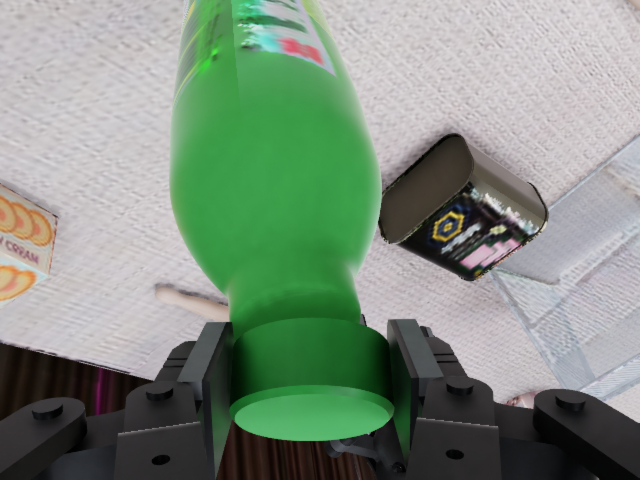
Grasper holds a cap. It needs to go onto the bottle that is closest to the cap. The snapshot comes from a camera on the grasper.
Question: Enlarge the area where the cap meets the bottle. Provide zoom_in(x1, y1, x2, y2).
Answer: zoom_in(170, 220, 420, 470)
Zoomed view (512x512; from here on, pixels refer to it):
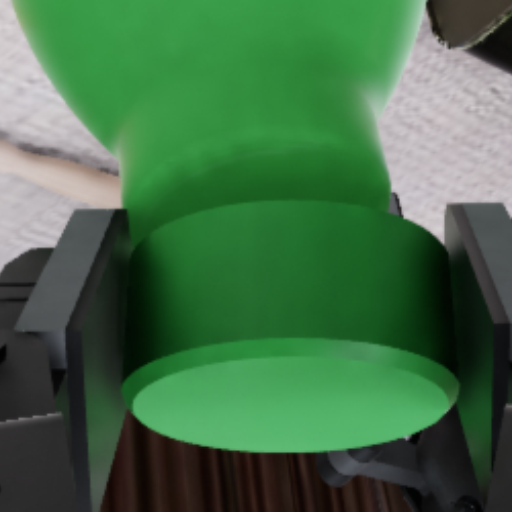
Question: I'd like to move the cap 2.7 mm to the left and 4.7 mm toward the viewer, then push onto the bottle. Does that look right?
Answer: Not yet. Tilt the cap's rear end 8 deg to the right and 8 deg toward the viewer, pivoting on its leading end. Then make that move, and push it straight on.
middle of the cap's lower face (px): (289, 270)
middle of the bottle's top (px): (260, 223)
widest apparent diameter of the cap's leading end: 319 px
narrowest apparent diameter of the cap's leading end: 127 px
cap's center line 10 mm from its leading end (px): (290, 347)
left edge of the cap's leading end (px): (130, 275)
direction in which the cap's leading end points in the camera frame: [-0.01, -0.84, 0.55]
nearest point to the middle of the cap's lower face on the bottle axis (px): (265, 253)
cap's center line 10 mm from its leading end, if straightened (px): (300, 341)
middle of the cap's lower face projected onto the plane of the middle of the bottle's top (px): (285, 240)
